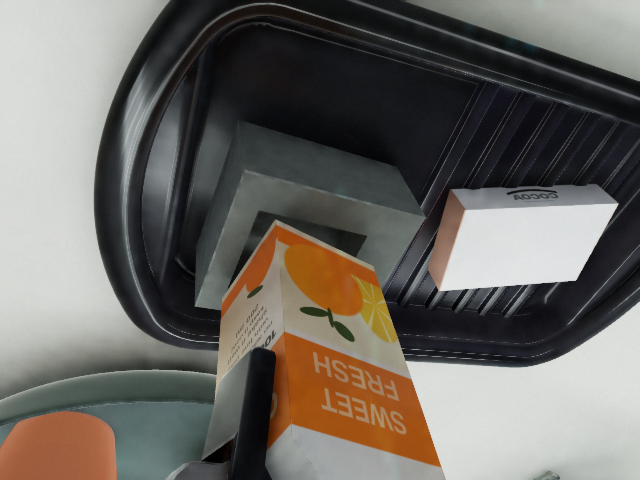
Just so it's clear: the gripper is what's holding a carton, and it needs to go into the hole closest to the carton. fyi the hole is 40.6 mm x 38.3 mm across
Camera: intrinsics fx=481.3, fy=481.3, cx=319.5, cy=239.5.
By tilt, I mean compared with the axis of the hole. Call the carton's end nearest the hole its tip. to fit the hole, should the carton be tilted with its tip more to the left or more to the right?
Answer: left
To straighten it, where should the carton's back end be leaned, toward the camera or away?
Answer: It should be leaned away from the camera.
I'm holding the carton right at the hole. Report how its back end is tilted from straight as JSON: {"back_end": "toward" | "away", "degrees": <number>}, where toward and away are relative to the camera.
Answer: {"back_end": "toward", "degrees": 6}
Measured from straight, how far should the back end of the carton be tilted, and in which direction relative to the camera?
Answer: 6°, away from the camera
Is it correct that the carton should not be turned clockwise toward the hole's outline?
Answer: Yes
